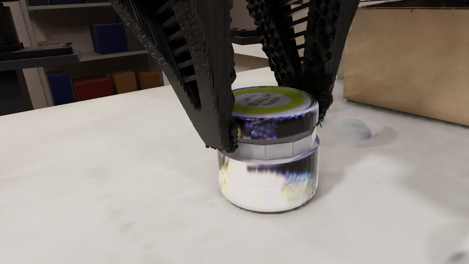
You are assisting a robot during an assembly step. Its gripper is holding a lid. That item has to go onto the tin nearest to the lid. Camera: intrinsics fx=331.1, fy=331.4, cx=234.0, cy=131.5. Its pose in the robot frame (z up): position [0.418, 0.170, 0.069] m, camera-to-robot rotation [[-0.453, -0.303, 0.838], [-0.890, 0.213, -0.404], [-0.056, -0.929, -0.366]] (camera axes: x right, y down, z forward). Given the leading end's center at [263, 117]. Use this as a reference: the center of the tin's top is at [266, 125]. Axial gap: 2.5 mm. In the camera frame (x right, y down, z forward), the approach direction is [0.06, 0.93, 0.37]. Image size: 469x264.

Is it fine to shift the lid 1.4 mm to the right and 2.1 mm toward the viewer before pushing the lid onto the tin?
Yes. It's already straight, so go ahead.
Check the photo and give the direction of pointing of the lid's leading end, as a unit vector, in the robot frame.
[0.02, 0.00, -1.00]
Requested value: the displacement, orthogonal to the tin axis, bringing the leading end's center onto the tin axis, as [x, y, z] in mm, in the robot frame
[-2.5, -0.1, 0.0]
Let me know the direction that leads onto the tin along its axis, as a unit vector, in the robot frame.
[0.00, 0.00, -1.00]
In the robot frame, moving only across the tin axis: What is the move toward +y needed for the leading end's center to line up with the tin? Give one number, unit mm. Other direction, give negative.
-0.1
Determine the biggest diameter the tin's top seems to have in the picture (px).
96
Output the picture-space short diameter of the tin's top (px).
34
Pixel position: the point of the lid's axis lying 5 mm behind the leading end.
[262, 104]
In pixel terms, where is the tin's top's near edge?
[267, 145]
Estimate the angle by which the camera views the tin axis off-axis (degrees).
69
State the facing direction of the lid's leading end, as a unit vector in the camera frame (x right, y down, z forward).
[0.05, 0.92, 0.38]
